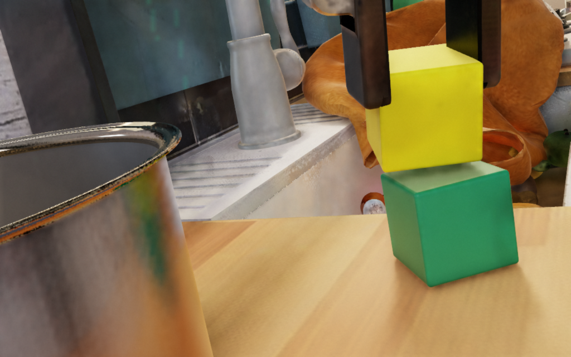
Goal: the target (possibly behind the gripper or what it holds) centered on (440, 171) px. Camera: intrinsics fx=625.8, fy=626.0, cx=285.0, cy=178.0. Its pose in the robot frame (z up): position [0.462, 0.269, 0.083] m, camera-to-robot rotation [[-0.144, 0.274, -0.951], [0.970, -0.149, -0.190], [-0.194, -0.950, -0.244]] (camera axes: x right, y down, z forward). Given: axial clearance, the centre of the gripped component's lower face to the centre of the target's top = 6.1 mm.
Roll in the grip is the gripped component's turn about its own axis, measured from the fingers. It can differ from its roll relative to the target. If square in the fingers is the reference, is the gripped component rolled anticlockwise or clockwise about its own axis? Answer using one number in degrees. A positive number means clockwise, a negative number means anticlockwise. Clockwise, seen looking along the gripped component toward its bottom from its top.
8

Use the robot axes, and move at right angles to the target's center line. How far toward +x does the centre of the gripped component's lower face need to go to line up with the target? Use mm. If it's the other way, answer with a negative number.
5.9

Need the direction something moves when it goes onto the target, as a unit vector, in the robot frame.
[0.00, 0.00, -1.00]

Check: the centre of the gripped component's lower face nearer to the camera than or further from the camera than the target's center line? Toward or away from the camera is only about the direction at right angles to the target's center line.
further

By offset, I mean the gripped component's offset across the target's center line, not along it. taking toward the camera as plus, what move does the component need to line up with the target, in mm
+5.7 mm

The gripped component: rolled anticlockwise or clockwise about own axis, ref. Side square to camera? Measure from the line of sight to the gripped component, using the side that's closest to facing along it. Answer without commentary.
anticlockwise

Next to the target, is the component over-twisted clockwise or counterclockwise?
clockwise

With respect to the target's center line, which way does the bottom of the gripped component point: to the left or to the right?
left

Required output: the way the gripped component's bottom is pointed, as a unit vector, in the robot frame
[-0.14, -0.10, -0.98]

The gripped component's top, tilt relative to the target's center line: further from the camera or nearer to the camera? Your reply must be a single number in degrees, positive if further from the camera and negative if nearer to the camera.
-8

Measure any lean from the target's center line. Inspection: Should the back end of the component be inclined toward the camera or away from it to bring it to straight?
The back end should be inclined 8° away from the camera.

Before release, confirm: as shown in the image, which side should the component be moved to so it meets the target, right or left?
Right

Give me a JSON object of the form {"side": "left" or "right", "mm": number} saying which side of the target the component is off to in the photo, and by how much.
{"side": "left", "mm": 4.8}
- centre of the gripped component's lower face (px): x=421, y=150
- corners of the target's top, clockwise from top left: x=379, y=173, x=461, y=152, x=509, y=169, x=415, y=193
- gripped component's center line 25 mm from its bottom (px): x=418, y=71
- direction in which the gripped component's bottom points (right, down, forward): [0.12, 0.91, 0.40]
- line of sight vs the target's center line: 74 deg
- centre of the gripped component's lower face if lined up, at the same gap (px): x=437, y=152
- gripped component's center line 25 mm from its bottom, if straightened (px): x=409, y=70
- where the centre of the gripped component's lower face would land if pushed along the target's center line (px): x=423, y=168
